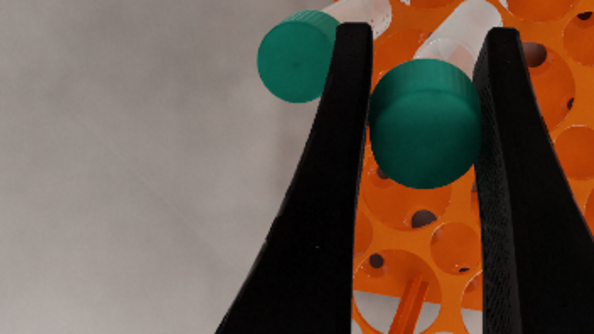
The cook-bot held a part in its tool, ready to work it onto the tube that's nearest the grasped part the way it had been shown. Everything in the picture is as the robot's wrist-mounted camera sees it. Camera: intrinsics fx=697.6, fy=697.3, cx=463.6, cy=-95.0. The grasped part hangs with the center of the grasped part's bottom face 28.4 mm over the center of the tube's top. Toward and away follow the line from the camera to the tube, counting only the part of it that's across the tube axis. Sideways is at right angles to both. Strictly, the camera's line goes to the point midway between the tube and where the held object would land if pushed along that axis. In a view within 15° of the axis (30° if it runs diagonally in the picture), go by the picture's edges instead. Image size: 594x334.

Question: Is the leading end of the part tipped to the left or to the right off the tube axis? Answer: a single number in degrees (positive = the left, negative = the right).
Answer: 17

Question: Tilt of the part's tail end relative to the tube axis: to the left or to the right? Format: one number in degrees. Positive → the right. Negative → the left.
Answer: 17

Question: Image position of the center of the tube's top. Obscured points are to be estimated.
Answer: (445, 71)

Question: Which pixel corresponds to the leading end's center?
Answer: (424, 109)

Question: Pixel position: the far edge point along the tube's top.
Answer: (427, 101)

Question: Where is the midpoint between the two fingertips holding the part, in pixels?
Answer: (425, 42)

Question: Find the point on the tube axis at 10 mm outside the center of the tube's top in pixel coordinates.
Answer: (438, 83)

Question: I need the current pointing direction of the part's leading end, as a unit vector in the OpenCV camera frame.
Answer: [-0.10, -0.19, 0.98]

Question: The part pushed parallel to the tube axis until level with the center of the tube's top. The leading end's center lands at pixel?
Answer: (447, 72)

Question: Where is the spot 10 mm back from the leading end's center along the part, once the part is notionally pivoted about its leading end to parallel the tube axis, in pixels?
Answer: (413, 127)
